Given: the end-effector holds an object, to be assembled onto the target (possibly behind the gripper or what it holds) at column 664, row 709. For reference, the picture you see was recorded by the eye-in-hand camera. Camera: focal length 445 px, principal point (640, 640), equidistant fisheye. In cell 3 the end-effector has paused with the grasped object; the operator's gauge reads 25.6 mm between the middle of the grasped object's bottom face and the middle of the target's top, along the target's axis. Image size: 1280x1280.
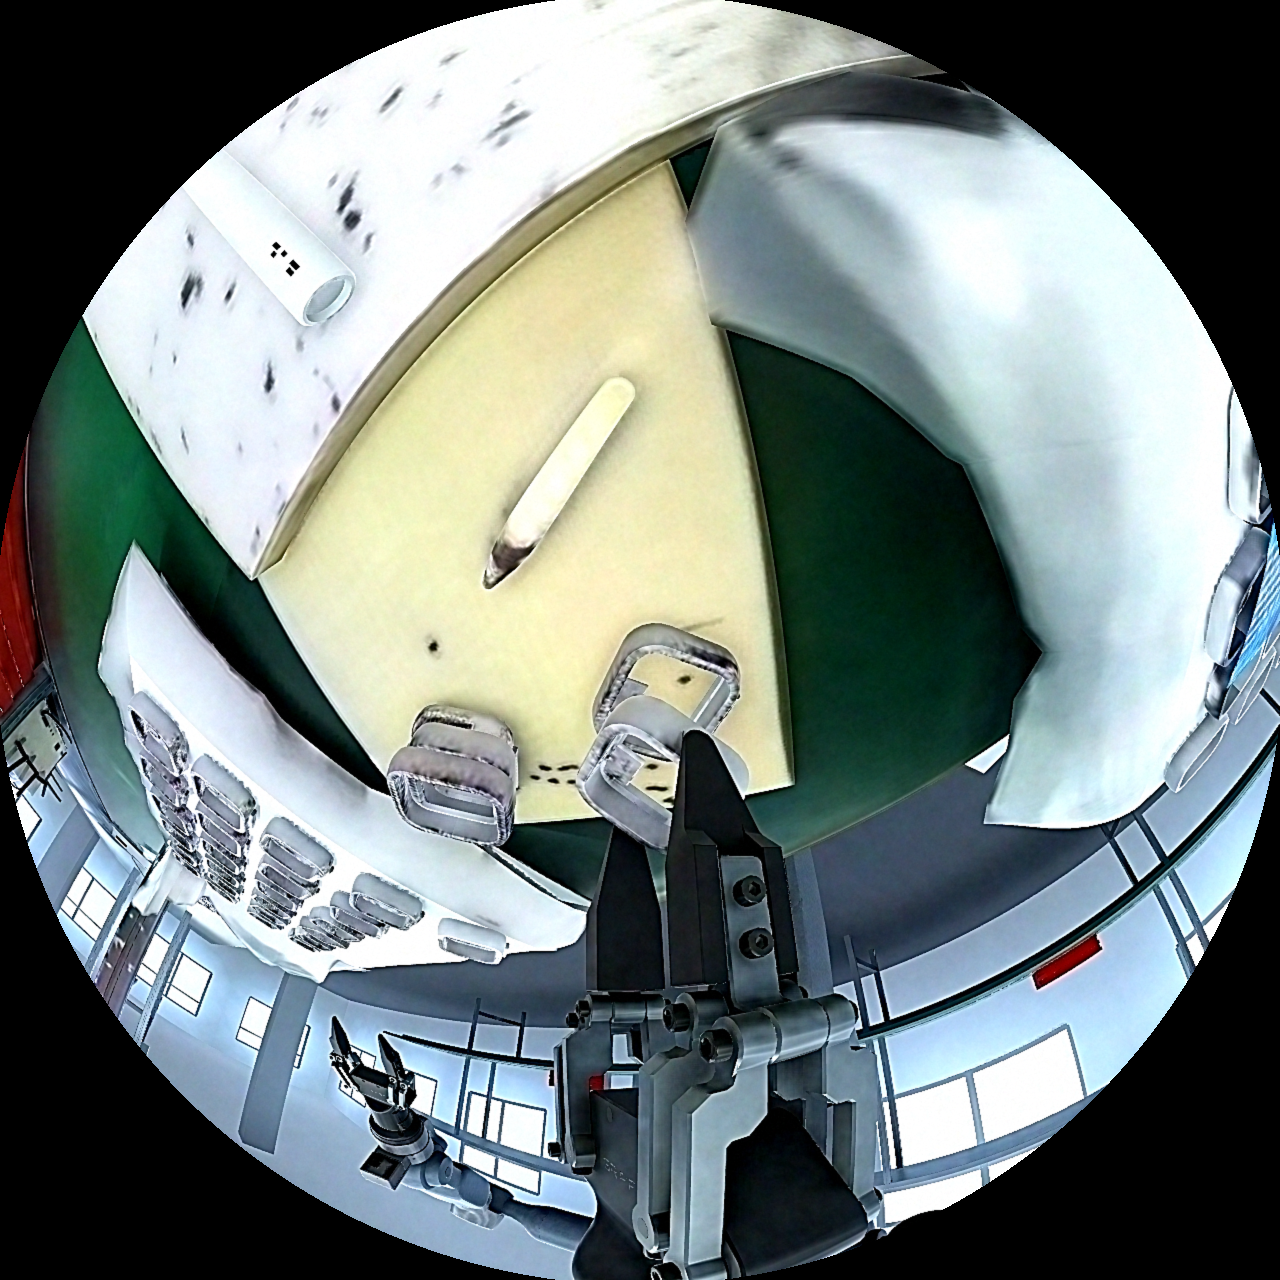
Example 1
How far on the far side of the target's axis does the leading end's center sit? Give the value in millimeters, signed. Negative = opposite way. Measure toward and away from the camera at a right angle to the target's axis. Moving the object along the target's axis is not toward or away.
1.9
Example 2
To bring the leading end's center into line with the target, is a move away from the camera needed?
no
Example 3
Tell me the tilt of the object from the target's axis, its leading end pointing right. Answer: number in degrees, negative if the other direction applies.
27
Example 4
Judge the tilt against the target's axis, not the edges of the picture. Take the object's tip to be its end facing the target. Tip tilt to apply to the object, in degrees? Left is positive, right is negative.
+27°
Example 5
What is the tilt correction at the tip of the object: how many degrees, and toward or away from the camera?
3° toward the camera
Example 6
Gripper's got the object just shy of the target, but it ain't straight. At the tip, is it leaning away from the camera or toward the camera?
Away
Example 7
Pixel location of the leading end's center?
(663, 771)
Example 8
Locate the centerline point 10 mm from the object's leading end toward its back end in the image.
(648, 794)
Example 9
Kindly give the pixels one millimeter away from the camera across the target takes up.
2.2
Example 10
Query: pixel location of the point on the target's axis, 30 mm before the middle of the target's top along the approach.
(667, 778)
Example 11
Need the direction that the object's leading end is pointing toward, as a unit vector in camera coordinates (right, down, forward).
[0.47, -0.46, 0.75]
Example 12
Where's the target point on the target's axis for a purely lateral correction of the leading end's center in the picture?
(666, 767)
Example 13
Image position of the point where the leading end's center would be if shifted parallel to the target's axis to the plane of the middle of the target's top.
(662, 714)
